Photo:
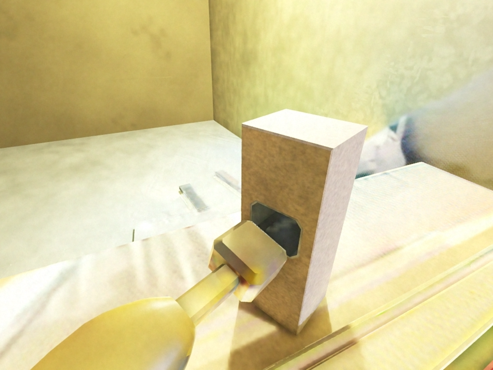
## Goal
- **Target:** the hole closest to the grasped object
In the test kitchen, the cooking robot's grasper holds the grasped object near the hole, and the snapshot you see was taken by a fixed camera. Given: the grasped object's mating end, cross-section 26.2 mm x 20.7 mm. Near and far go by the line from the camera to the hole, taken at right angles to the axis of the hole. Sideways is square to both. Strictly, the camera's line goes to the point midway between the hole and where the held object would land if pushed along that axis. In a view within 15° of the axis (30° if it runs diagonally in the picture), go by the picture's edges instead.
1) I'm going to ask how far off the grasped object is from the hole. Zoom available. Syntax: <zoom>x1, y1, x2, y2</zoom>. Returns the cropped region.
<zoom>90, 80, 380, 370</zoom>
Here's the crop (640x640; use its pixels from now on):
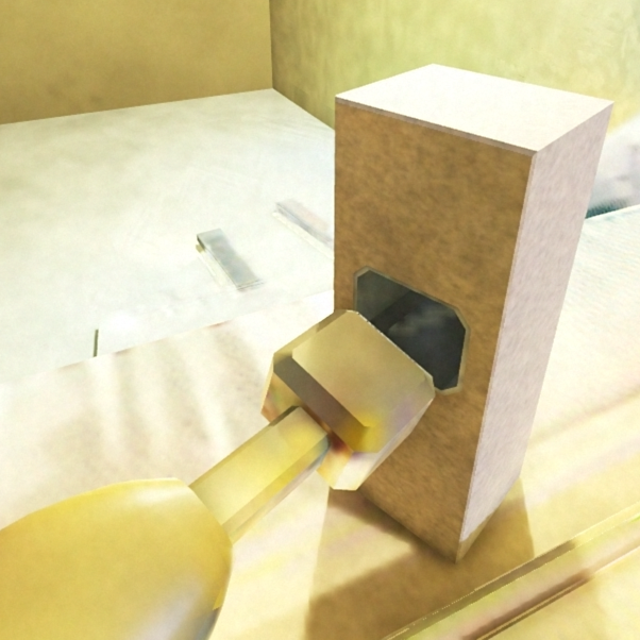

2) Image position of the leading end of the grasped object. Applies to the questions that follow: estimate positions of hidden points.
(382, 363)

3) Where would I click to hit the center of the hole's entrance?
(405, 330)

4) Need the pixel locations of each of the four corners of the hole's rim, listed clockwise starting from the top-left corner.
(357, 264), (468, 316), (455, 398), (355, 341)

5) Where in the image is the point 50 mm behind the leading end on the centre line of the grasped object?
(184, 539)

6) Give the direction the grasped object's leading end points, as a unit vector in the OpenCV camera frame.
[0.64, -0.38, 0.67]

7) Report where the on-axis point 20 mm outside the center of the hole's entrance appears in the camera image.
(344, 381)

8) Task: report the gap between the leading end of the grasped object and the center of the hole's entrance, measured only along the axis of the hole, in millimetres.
6.9 mm

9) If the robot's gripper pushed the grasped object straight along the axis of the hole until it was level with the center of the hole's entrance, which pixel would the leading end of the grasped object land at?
(402, 346)

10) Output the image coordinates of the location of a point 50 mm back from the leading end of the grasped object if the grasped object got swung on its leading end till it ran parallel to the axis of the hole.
(181, 534)

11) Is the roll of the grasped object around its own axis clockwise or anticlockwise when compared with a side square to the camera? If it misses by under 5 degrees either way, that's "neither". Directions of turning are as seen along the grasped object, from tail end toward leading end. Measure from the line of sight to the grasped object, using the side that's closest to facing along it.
anticlockwise

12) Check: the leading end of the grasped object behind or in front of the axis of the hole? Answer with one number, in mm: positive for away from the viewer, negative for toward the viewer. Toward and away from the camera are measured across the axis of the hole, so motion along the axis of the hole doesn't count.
4.3

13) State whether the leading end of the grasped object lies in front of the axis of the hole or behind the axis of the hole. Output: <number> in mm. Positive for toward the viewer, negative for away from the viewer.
-4.3

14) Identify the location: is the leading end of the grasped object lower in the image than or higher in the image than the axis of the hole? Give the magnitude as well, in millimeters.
lower, 2.1 mm

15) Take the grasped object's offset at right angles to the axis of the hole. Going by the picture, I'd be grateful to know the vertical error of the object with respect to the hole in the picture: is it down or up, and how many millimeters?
Down, 2.1 mm

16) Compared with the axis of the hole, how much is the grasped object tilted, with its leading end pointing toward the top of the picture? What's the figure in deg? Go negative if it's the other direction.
1

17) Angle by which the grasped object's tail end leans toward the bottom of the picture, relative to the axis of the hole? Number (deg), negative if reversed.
1

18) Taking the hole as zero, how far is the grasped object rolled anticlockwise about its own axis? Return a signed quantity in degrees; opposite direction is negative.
-18

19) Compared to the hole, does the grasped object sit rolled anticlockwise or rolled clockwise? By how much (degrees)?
clockwise, 18 degrees

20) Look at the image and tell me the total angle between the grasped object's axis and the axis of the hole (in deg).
1 degree
